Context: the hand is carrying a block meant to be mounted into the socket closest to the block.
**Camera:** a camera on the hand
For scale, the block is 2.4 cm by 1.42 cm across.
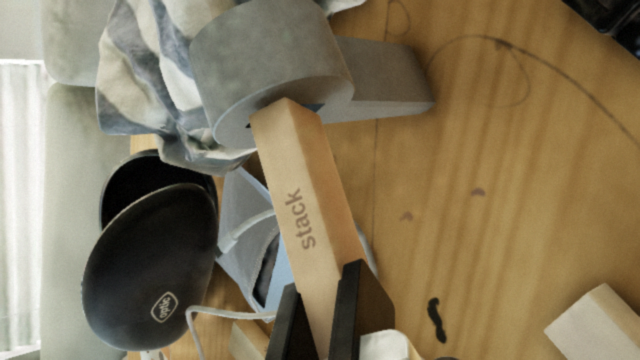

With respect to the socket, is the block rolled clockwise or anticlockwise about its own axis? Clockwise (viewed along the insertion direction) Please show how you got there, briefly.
Across its leading end, its midline runs from (267, 123) to (303, 105)
Matched to the socket, that would run from (273, 125) to (296, 104)
So it's rolled about 27° clockwise
Final answer: clockwise

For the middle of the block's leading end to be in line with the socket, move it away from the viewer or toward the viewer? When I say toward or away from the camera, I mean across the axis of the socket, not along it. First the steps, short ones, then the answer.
Leading end at (285, 114), socket at (285, 115)
Gap along the axis ≈ 3.2 mm
Pushed straight in, it lands at (281, 106)
Its miss has a component of 10.0 px toward the viewer
Scale that way ≈ 1.16 px/mm
Offset = 10.0 / 1.16 = 8.6 mm
Final answer: away

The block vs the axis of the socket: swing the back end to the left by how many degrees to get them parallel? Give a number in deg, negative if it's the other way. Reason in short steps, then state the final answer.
Leading end at (285, 114)
50 mm back along its center line: (330, 264)
If it were straight, that would be at (340, 260)
The difference has a component of 10.5 px to the left
At about 3.35 px/mm, that's 10.5 / 3.35 = 3.1 mm
Its back end leans asin(3.1 / 50) = 4° that way, so its leading end points to the right
Final answer: -4

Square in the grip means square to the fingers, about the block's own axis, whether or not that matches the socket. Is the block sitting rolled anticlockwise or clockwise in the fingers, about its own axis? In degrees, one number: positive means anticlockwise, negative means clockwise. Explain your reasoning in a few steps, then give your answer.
Across its leading end, its midline runs from (267, 123) to (303, 105)
Square in the fingers, that would run from (266, 123) to (303, 105)
So it's rolled about 1° anticlockwise
Final answer: +1

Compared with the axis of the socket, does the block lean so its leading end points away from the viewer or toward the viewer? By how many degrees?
away, 1 degree

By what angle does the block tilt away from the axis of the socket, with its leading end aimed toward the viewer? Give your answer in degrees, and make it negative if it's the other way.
-1
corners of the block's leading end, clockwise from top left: (246, 115), (285, 95), (319, 114), (284, 131)
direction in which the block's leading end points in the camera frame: [-0.29, -0.92, 0.26]
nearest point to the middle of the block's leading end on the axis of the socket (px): (288, 123)
